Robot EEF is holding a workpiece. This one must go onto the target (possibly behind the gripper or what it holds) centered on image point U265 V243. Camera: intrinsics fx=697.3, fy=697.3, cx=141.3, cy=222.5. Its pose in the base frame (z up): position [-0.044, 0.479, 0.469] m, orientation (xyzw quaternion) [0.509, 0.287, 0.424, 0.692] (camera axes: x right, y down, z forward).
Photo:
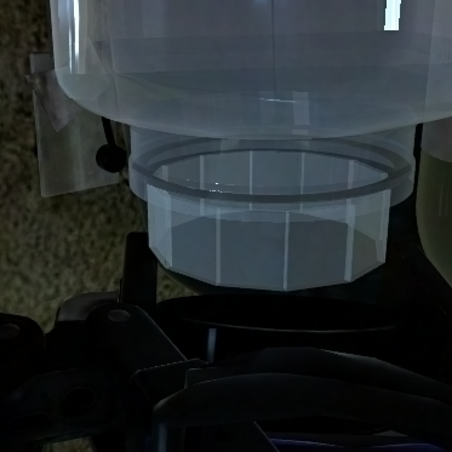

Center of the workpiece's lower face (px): x=279, y=309
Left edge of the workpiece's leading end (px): x=154, y=303
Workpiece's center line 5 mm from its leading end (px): x=279, y=332
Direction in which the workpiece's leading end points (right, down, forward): [0.02, -1.00, -0.02]
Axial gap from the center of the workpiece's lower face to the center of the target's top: 15 mm
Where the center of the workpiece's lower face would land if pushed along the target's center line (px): x=281, y=244

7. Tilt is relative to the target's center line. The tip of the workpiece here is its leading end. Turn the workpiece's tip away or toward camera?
toward

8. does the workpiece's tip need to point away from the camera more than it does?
no

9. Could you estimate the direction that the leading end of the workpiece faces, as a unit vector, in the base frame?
[0.28, -0.09, -0.95]

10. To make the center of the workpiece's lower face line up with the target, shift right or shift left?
Left

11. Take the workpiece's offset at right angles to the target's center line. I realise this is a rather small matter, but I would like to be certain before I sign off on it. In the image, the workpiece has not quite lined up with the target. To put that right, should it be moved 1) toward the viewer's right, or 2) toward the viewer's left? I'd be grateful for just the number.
2

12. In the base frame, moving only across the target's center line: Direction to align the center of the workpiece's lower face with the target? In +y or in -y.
-y

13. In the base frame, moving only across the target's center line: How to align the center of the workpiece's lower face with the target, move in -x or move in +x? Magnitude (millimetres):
-x, 1 mm

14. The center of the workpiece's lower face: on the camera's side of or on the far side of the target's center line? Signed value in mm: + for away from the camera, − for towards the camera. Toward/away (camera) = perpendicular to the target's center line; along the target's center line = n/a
0

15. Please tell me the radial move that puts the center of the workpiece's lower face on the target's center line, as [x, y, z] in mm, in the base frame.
[-0.6, -3.4, 0.0]
